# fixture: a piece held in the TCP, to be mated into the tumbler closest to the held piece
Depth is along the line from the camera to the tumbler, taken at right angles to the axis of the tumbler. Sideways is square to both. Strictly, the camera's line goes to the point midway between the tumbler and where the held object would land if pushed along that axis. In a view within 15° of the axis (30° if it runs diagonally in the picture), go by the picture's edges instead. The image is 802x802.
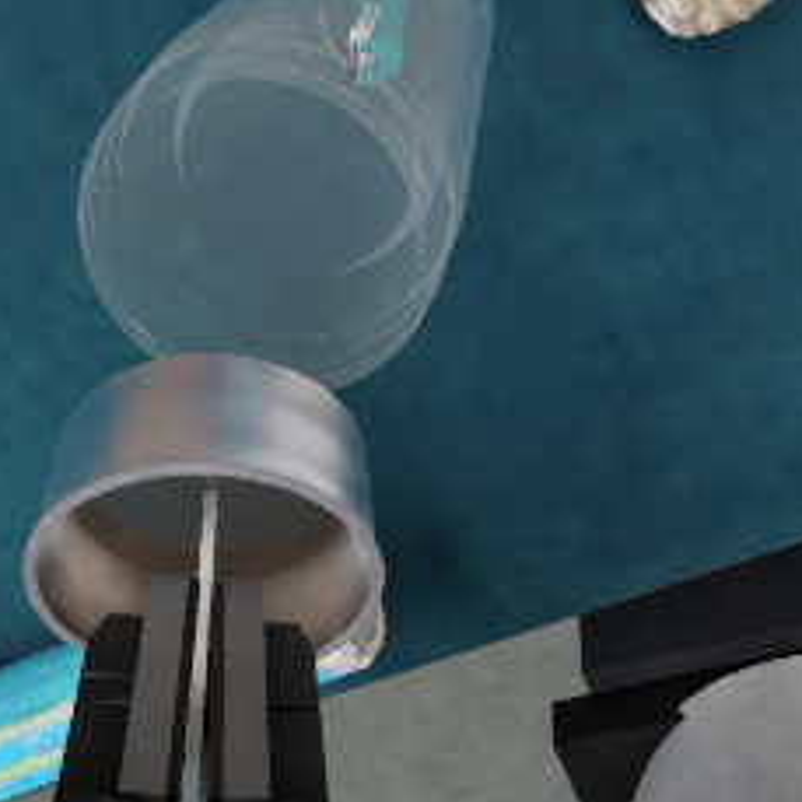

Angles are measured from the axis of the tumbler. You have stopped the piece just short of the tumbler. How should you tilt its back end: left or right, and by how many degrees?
Left, 16°
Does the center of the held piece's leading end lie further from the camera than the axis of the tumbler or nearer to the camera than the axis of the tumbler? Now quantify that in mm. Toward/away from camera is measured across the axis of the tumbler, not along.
26.0 mm further
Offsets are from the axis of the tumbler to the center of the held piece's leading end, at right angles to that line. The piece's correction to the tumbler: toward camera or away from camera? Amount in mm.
Toward camera, 26.0 mm.
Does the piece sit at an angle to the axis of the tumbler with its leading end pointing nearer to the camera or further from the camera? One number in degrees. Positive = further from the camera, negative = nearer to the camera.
-11
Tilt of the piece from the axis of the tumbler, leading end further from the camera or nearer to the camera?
Nearer
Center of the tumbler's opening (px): (254,238)
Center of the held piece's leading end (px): (213,463)
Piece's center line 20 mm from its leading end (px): (205,574)
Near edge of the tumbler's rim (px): (323,96)
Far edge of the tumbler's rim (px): (192,366)
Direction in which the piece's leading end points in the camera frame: [-0.02, -0.60, 0.80]
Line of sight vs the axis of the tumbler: 26 degrees
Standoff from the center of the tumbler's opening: 23.8 mm
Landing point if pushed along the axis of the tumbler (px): (247,386)
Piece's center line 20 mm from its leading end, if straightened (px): (177,543)
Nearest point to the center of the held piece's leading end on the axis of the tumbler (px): (218,300)
